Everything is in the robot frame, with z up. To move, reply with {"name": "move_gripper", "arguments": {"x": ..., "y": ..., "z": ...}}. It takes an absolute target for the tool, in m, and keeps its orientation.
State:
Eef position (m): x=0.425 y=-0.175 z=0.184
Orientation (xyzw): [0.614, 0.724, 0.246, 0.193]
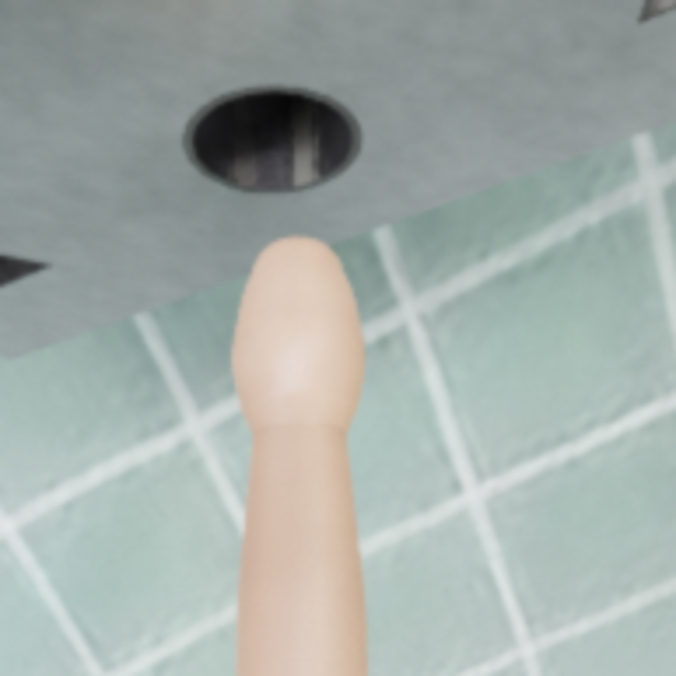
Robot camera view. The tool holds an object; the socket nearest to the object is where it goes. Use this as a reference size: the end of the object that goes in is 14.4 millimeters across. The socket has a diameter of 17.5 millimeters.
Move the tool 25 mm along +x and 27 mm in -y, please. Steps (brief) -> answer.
Now at x=0.425 y=-0.175 z=0.184
Move by x=0.025 y=-0.027 z=0.000
x: 0.425 + 0.025 = 0.450
y: -0.175 - 0.027 = -0.202
z: 0.184 + 0.000 = 0.184
Answer: {"name": "move_gripper", "arguments": {"x": 0.450, "y": -0.202, "z": 0.184}}
